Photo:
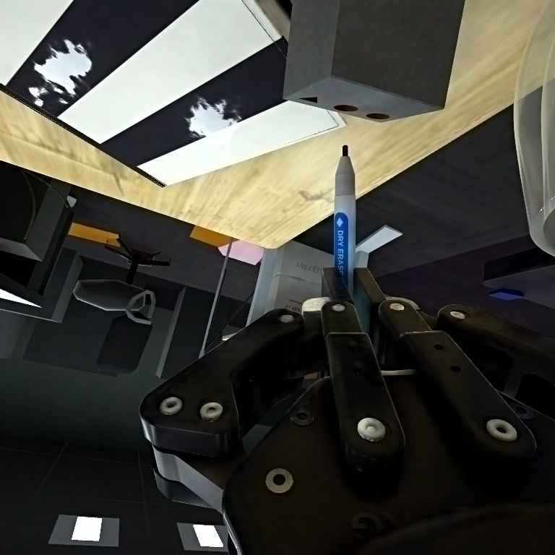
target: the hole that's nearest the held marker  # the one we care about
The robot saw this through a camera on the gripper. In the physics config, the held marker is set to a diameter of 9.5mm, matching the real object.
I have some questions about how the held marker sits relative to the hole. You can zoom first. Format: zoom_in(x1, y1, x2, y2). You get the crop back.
zoom_in(290, 50, 480, 240)
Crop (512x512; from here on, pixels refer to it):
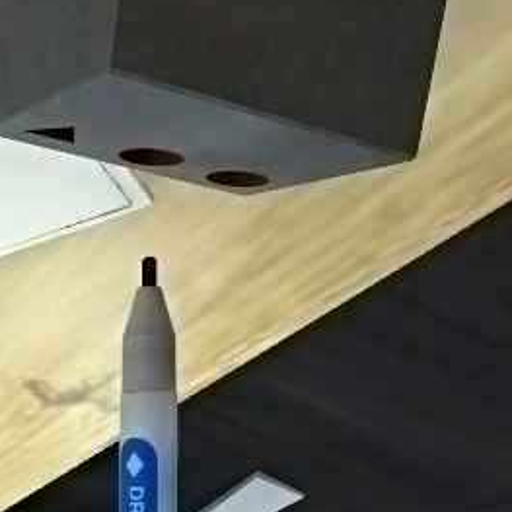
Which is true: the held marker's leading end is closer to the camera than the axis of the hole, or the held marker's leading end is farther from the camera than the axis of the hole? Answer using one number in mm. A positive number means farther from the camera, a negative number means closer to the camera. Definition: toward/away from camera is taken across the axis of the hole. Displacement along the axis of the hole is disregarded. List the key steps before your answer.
Leading end at (149,256), hole at (151,157)
Gap along the axis ≈ 15.6 mm
Pushed straight in, it lands at (164,154)
Its miss has a component of 4.0 px closer to the camera
Scale that way ≈ 1.63 px/mm
Offset = 4.0 / 1.63 = 2.5 mm
Answer: -2.5
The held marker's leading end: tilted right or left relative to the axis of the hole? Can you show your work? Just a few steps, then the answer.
Leading end at (149,256)
30 mm back along its center line: (148,442)
If it were straight, that would be at (123,441)
The difference has a component of 25.4 px right
At about 5.98 px/mm, that's 25.4 / 5.98 = 4.2 mm
Its tail end leans asin(4.2 / 30) = 8° that way, so its leading end points left
Answer: Left
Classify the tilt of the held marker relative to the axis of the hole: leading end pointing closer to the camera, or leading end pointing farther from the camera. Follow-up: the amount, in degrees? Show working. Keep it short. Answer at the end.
If it were straight, the held marker would be seen about 81° from end-on
It's seen about 77° from end-on
Its tail end leans 81 - 77 = 4° closer to the camera, so its leading end points farther from the camera
Answer: 4° farther
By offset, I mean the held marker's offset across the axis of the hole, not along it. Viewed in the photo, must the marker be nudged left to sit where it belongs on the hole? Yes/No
Yes
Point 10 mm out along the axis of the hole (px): (142,222)
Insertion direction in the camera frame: [0.11, -0.97, -0.21]
